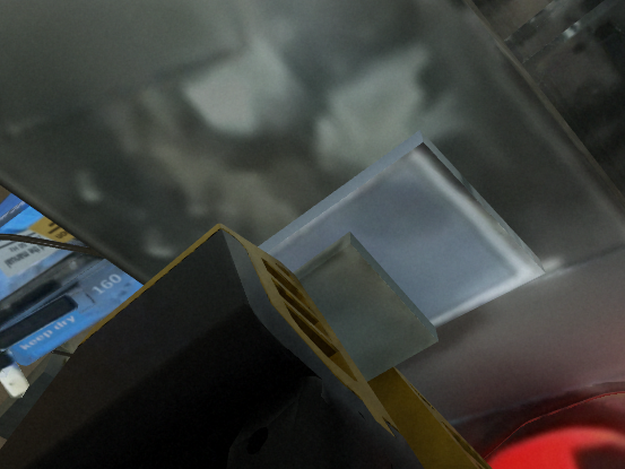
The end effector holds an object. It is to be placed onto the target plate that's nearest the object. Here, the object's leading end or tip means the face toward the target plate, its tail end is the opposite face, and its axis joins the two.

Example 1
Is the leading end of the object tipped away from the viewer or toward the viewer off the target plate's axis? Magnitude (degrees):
8.1 degrees away
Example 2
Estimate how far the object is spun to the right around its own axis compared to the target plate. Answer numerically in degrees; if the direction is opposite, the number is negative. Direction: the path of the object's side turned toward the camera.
-0.3
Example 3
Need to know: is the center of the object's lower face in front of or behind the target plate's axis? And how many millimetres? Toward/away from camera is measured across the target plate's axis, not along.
0 mm
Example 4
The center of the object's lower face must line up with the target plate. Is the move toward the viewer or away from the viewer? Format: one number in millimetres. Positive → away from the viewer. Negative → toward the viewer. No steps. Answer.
0
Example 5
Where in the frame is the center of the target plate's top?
[303, 320]
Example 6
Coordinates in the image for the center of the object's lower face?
[299, 342]
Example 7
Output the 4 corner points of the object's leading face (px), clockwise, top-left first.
[169, 361], [349, 230], [440, 323], [259, 432]
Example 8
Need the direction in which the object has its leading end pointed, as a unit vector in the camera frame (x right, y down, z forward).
[0.07, -0.47, 0.88]
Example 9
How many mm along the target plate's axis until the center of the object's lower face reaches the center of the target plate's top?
7 mm
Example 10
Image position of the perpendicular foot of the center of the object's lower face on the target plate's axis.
[302, 342]
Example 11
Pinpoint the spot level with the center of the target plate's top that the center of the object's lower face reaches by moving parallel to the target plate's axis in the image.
[300, 321]
